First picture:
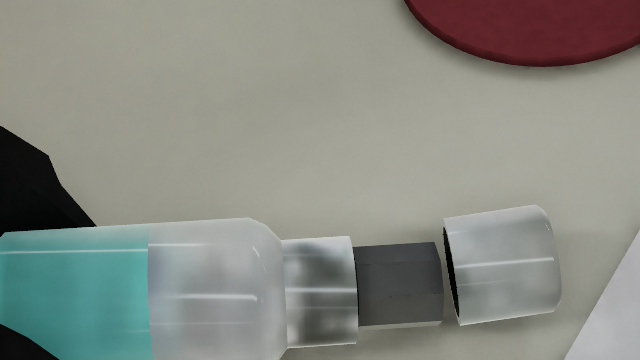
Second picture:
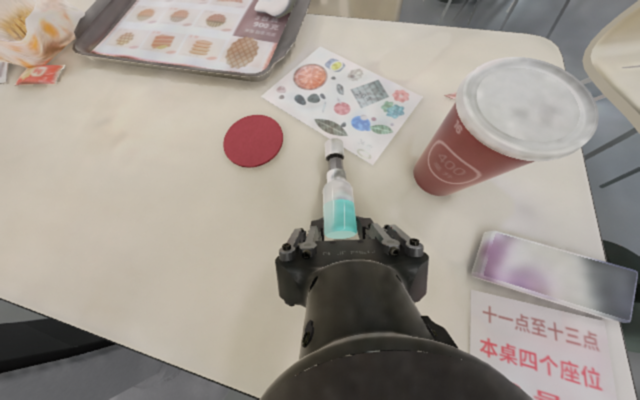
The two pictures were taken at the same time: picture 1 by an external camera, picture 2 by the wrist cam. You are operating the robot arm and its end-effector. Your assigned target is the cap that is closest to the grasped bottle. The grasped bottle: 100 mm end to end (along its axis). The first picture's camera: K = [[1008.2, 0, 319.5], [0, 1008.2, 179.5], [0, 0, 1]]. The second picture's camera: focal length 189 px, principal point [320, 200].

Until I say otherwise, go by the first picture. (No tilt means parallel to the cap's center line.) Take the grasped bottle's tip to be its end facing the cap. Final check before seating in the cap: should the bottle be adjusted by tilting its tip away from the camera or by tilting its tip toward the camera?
It should be adjusted by tilting its tip 7° toward the camera.

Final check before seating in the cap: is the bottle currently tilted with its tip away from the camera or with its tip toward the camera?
It is tilted with its tip 7° away from the camera.

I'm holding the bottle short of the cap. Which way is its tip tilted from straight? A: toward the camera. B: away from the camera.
B

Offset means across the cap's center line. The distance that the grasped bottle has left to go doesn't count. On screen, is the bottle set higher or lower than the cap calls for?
lower

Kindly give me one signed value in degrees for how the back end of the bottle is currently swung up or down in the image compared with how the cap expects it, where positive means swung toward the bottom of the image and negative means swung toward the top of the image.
-5°

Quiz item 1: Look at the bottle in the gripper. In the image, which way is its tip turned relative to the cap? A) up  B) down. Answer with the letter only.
B

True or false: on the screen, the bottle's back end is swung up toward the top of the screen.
True
